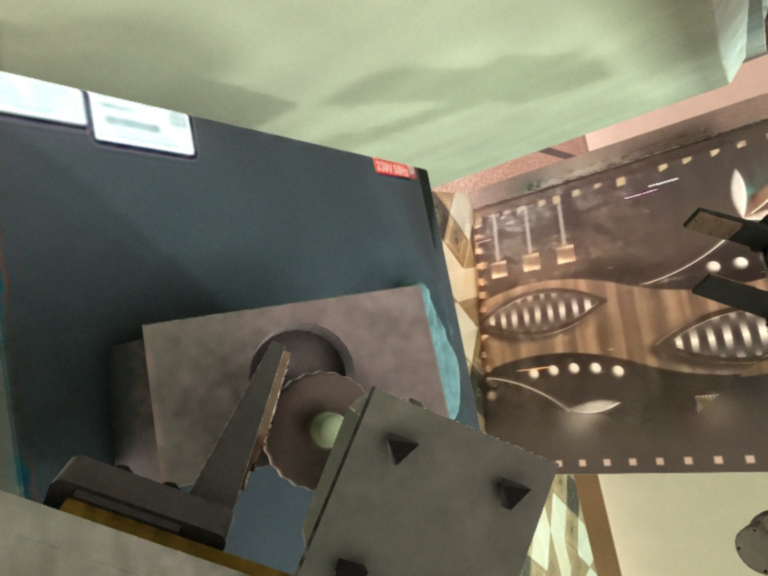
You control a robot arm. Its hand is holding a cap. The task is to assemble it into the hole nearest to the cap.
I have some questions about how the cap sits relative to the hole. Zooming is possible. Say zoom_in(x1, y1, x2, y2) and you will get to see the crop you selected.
zoom_in(130, 156, 550, 576)
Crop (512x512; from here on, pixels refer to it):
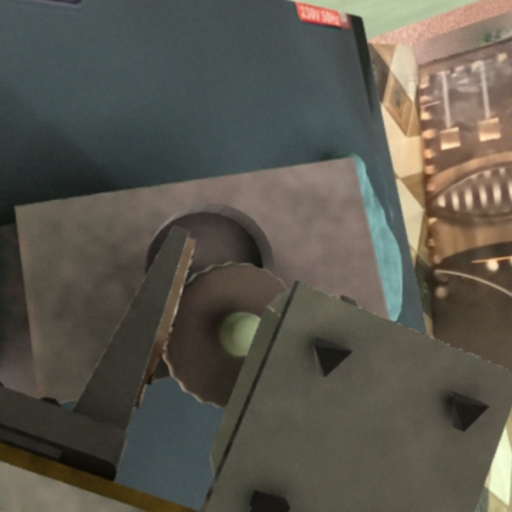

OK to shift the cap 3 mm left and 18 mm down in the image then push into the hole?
Not yet. That move goes the wrong way. Move the cap 3 mm left and 18 mm up in the image. Then slide it straight in.

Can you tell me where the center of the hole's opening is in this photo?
[211, 266]

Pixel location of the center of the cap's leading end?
[230, 333]

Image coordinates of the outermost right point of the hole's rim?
[274, 268]

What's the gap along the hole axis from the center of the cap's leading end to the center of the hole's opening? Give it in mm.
Hard to tell from nearly end-on: about 12 to 33 mm. A look from the side would settle it.

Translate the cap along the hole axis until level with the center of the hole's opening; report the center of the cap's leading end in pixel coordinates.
[221, 333]

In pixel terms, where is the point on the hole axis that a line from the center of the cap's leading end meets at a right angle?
[219, 261]

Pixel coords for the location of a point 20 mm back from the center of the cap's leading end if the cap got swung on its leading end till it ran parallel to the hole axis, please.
[244, 332]
